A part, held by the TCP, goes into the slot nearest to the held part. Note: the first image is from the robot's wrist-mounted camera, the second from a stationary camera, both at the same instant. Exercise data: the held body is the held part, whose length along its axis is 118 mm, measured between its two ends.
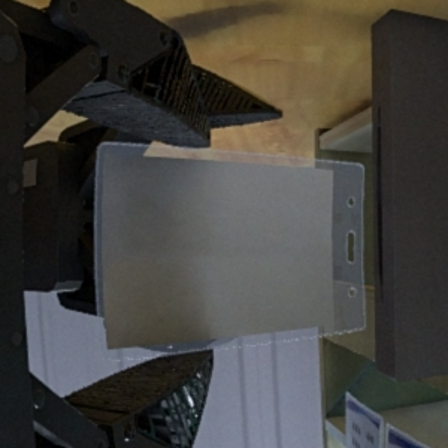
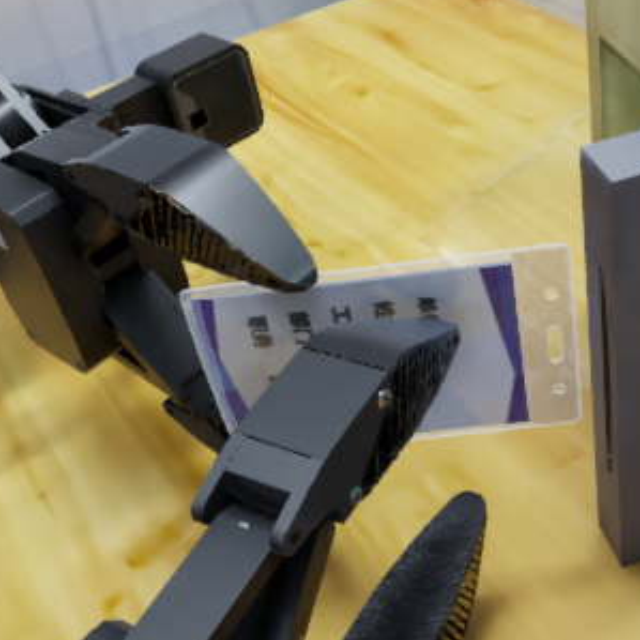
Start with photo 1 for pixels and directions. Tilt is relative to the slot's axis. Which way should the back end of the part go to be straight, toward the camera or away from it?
Away from the camera, by 16°.
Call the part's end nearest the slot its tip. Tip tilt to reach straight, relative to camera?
16° toward the camera.
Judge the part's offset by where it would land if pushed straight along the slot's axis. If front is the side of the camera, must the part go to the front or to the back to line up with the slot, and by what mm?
To the back, 2.4 mm.
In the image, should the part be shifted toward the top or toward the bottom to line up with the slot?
Toward the top
